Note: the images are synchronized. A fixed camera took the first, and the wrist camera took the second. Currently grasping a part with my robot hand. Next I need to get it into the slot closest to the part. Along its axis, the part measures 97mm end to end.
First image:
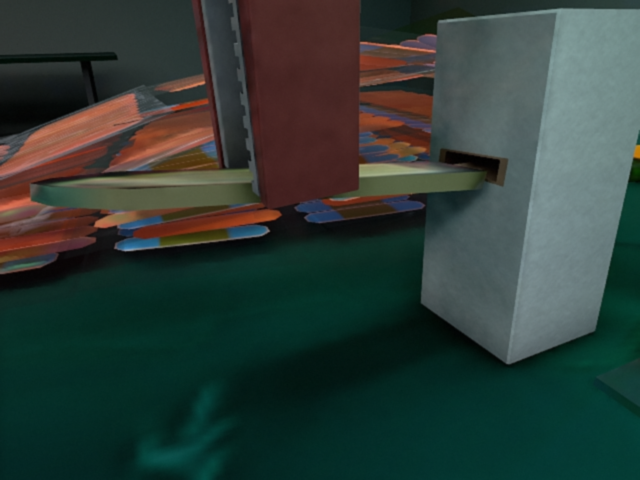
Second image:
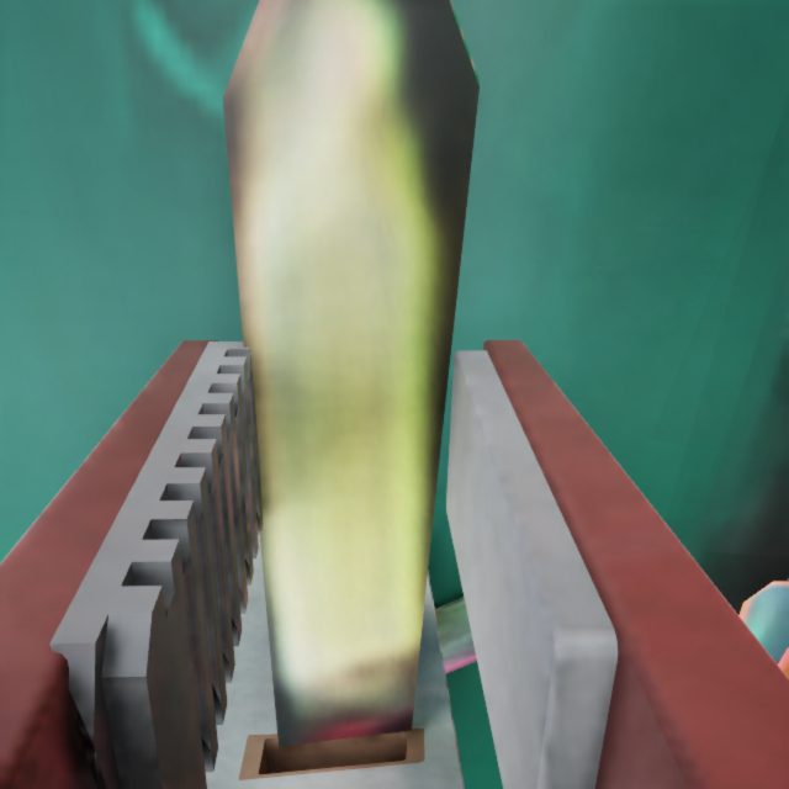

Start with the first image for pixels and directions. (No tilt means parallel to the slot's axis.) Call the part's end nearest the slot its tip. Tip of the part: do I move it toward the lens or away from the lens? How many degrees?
Toward the lens, 2°

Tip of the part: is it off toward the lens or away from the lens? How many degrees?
Away from the lens, 2°

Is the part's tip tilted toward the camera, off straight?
No.

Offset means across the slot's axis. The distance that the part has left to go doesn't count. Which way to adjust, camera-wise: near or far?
Near.

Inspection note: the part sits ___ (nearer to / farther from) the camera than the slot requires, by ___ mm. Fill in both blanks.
Farther from, 2.3 mm

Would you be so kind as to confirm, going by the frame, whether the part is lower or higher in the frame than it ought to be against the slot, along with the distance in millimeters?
Lower, 2.0 mm

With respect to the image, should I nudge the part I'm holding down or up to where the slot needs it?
up

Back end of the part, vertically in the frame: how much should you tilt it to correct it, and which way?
5°, down

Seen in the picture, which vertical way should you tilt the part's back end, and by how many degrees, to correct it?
Down, 5°

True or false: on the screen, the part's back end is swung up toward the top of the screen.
True
